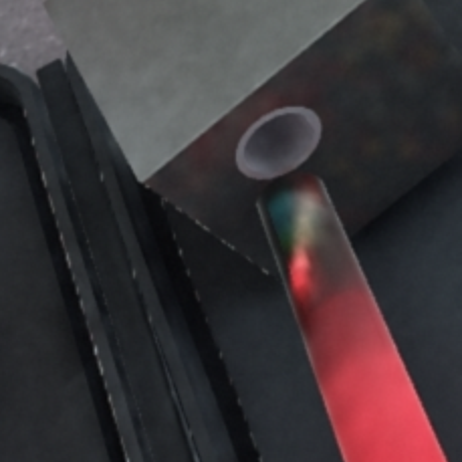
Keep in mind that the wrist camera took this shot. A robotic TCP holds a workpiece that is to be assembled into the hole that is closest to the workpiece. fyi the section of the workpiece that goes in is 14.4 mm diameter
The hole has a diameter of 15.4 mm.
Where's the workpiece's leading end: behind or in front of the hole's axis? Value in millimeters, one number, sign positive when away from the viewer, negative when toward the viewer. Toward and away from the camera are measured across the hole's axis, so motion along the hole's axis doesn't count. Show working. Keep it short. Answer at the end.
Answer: Leading end at (290, 196), hole at (279, 143)
Gap along the axis ≈ 13.5 mm
Pushed straight in, it lands at (259, 149)
Its miss has a component of 5.6 px toward the viewer
Scale that way ≈ 3.25 px/mm
Offset = 5.6 / 3.25 = 1.7 mm
=> -1.7

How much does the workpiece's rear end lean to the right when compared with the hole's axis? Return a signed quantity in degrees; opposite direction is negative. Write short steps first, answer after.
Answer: Leading end at (290, 196)
50 mm back along its center line: (382, 428)
If it were straight, that would be at (427, 405)
The difference has a component of 50.3 px to the left
At about 6.25 px/mm, that's 50.3 / 6.25 = 8.0 mm
Its rear end leans asin(8.0 / 50) = 9° that way, so its leading end points to the right
=> -9
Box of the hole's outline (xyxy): [243, 113, 313, 172]
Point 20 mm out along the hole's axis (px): (326, 213)
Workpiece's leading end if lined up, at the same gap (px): (310, 189)
